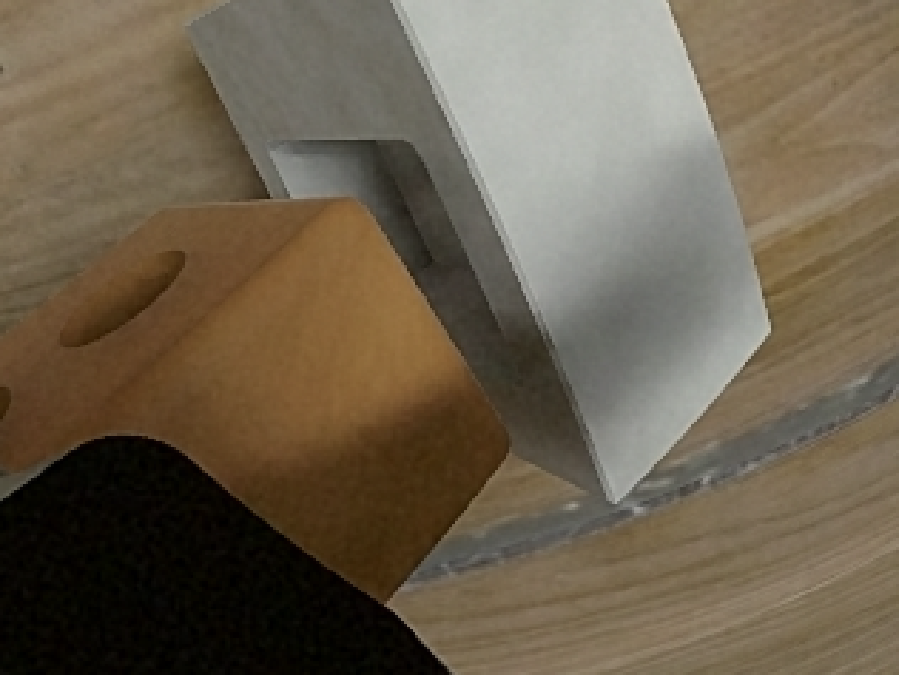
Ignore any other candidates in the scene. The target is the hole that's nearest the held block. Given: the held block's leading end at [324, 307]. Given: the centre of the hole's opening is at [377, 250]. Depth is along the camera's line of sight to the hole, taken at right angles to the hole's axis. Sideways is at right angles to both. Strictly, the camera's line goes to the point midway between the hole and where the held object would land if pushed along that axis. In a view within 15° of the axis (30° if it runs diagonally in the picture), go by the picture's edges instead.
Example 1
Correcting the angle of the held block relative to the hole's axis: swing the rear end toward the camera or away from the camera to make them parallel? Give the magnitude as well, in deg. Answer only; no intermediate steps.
Away, 7°
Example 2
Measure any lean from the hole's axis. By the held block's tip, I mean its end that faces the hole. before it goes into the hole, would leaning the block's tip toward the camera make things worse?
no
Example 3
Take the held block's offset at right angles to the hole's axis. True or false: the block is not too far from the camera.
True
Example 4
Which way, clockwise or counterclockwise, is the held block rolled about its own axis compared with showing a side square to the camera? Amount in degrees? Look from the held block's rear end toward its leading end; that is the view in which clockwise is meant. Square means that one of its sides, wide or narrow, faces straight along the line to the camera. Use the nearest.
Clockwise, 27°
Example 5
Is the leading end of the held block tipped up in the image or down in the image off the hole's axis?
Up
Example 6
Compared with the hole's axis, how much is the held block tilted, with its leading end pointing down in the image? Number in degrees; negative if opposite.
-10
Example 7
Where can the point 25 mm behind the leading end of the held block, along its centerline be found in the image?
[198, 429]
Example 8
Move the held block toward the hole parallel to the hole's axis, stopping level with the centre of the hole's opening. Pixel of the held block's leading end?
[414, 244]
